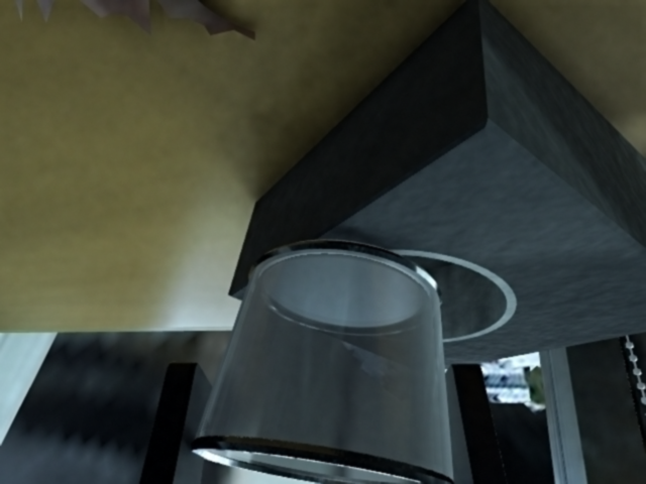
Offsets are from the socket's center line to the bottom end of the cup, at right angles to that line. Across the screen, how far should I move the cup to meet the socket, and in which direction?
19.0 mm to the right

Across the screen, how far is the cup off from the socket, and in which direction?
19.0 mm to the left

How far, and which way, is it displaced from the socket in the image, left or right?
19.0 mm left

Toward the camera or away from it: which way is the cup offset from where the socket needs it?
Toward

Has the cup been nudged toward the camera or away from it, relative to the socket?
Toward it

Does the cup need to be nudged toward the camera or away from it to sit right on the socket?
Away from it
